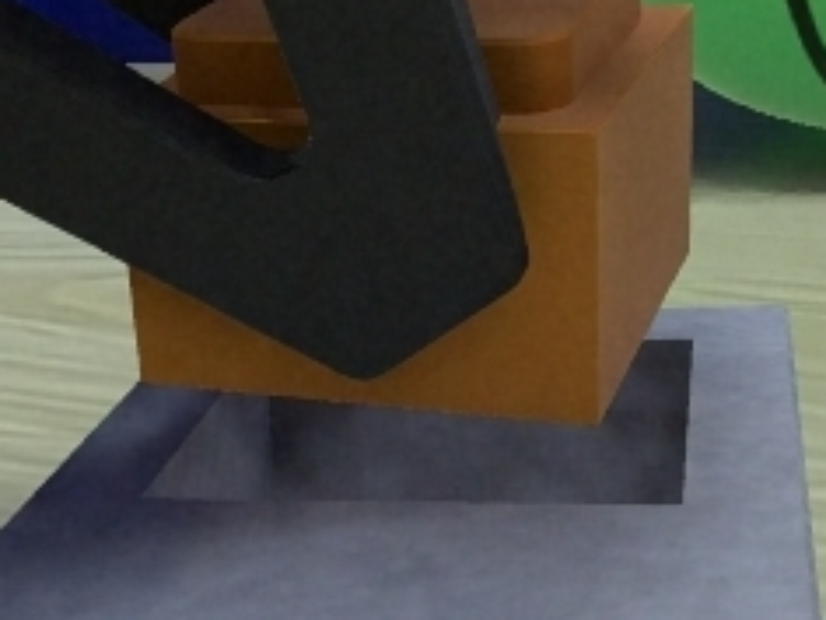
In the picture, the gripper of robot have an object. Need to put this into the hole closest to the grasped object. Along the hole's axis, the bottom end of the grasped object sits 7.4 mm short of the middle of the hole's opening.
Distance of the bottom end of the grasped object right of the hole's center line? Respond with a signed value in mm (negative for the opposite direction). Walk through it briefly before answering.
Bottom at (429,313), hole at (440,411)
Gap along the axis ≈ 7.4 mm
Pushed straight in, it lands at (434,409)
Its miss has a component of 5.6 px left
Scale that way ≈ 13.58 px/mm
Offset = 5.6 / 13.58 = 0.4 mm
So: -0.4
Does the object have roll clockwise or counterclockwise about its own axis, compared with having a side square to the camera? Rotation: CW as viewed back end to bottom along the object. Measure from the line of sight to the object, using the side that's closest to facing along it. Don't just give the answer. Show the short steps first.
Across its bottom, its midline runs from (228,298) to (649,330)
Square to the camera, that would run from (212,324) to (651,302)
So it's rolled about 18° clockwise
So: Clockwise
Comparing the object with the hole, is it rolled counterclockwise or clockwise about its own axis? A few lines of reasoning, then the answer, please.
Across its bottom, its midline runs from (228,298) to (649,330)
Matched to the hole, that would run from (218,311) to (653,316)
So it's rolled about 9° clockwise
So: Clockwise
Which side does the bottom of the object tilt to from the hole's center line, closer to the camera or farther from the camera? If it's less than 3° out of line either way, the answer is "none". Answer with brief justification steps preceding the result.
Bottom at (429,313)
10 mm back along its center line: (423,182)
If it were straight, that would be at (422,179)
The difference has a component of 3.2 px closer to the camera
At about 2.93 px/mm, that's 3.2 / 2.93 = 1.1 mm
Its back end leans asin(1.1 / 10) = 6° that way, so its bottom points farther from the camera
So: Farther
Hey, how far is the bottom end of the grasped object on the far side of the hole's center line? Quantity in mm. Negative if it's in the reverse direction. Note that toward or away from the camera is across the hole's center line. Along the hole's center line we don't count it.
+0.5
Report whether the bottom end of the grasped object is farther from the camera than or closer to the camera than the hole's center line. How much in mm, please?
0.5 mm farther
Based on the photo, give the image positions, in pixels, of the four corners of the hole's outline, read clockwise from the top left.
(261,342), (693,339), (683,505), (139,498)
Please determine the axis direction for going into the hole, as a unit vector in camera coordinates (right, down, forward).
[0.08, 0.95, 0.31]
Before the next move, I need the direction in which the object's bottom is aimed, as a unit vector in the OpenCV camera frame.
[0.08, 0.91, 0.41]
